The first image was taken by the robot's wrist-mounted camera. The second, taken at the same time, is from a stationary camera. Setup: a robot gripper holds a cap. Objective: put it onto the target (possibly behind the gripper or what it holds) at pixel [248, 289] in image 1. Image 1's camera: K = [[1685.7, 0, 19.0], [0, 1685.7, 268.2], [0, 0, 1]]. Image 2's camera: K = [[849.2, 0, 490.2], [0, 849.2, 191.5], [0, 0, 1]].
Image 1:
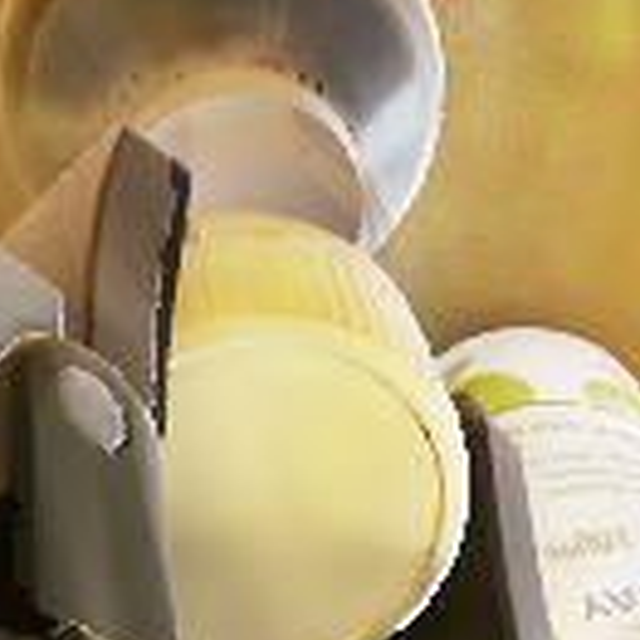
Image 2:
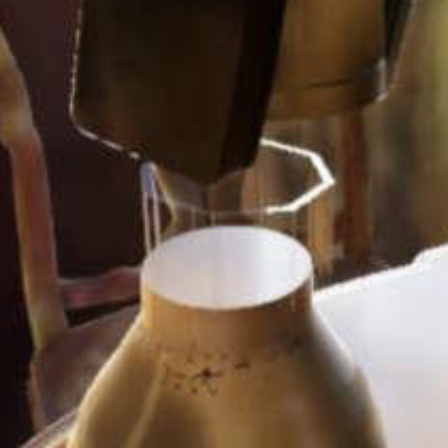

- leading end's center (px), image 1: (227,395)
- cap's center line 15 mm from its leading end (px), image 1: (244,482)
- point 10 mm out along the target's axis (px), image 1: (257,334)
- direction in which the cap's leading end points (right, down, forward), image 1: [0.03, -0.38, 0.93]
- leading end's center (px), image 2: (263,81)
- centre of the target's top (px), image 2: (238,173)
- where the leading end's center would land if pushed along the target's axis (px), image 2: (263,180)
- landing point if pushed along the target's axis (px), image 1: (216,321)
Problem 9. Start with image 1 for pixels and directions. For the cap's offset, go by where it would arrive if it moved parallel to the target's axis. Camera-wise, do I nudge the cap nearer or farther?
nearer
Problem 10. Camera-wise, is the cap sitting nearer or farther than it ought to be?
farther
